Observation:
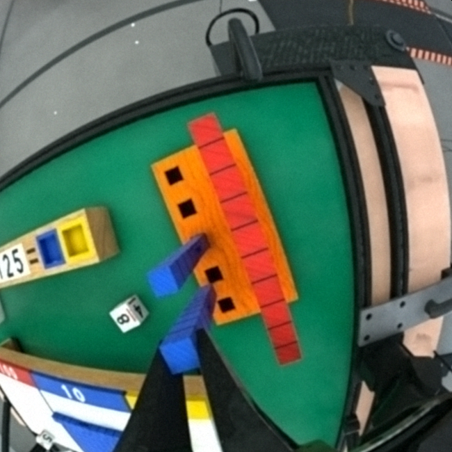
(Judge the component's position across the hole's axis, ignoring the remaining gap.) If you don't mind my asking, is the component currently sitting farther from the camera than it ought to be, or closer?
farther

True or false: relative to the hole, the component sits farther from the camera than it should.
True

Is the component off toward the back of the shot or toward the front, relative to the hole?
Toward the back

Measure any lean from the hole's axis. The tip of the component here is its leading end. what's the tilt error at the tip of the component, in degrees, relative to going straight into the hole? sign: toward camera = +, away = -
-12°

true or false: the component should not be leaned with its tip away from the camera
true
